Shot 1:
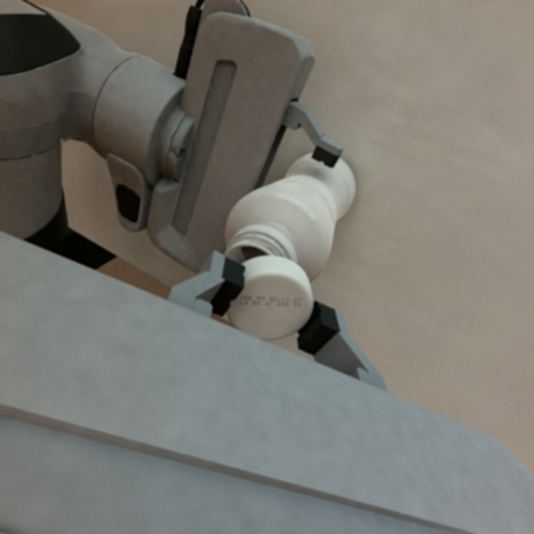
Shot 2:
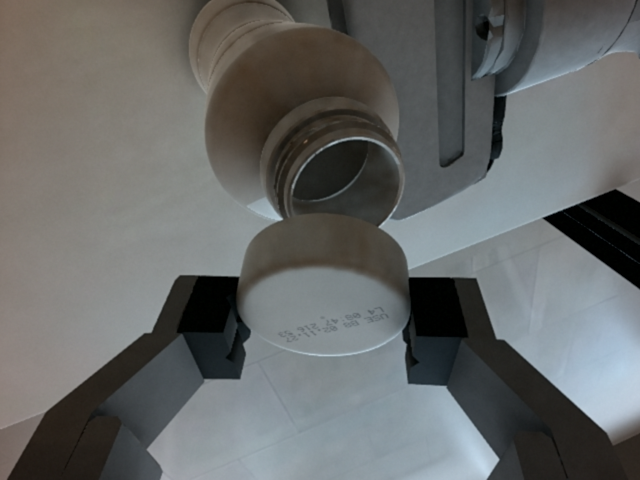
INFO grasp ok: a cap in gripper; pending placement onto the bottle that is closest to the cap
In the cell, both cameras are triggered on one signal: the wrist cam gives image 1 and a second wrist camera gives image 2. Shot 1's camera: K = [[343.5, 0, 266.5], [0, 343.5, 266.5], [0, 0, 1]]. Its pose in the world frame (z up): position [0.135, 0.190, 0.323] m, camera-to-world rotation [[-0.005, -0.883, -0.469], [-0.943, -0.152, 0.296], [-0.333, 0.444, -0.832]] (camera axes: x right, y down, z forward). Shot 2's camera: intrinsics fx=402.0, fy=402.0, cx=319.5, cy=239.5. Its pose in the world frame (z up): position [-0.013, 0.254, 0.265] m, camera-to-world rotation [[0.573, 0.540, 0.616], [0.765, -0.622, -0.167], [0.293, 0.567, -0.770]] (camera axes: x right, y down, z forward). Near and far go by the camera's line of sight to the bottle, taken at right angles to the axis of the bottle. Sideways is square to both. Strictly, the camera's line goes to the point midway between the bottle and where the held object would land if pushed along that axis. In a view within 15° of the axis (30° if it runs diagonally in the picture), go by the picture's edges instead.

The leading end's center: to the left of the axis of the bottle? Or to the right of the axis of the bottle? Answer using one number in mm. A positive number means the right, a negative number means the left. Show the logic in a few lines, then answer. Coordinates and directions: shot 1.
Leading end at [268, 291], bottle at [250, 273]
Gap along the axis ≈ 16.1 mm
Pushed straight on, it lands at [278, 275]
Its miss has a component of 24.0 px to the right
Scale that way ≈ 1.97 px/mm
Offset = 24.0 / 1.97 = 12.2 mm
Final answer: +12.2
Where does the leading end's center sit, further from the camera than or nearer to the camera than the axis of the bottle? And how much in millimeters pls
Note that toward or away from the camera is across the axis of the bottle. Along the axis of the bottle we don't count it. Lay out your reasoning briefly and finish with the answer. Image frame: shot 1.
Shot 1: leading end at [268, 291], bottle at [250, 273]
Shot 2: leading end at [325, 270], bottle at [348, 194]
Let g be the gap along the axis, d the offset away from shot 1's camera, and s the offset to the right in shot 1
s ≈ 12.2 mm
In shot 1 it looks 1.7 mm out along the axis: 0.59 g + 0.81 d - 0.05 s = 1.7
In shot 2 it looks 11.4 mm out along the axis: 0.59 g - 0.72 d - 0.37 s = 11.4
Solving: g = 16.1 mm, d = -8.9 mm
Final answer: nearer, 8.9 mm
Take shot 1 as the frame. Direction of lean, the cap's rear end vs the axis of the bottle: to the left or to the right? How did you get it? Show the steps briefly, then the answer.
Leading end at [268, 291]
10 mm back along its center line: [269, 304]
If it were straight, that would be at [260, 303]
The difference has a component of 8.2 px to the right
At about 2.29 px/mm, that's 8.2 / 2.29 = 3.6 mm
Its rear end leans asin(3.6 / 10) = 21° that way, so its leading end points to the left
Final answer: right
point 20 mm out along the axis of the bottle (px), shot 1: [234, 292]
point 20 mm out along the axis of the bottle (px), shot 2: [379, 237]
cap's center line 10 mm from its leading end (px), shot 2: [323, 306]
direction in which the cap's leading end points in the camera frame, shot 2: [0.06, -0.73, 0.68]
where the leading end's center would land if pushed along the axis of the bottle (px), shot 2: [307, 233]
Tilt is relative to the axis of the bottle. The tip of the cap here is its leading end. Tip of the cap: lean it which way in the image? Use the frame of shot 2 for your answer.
Left
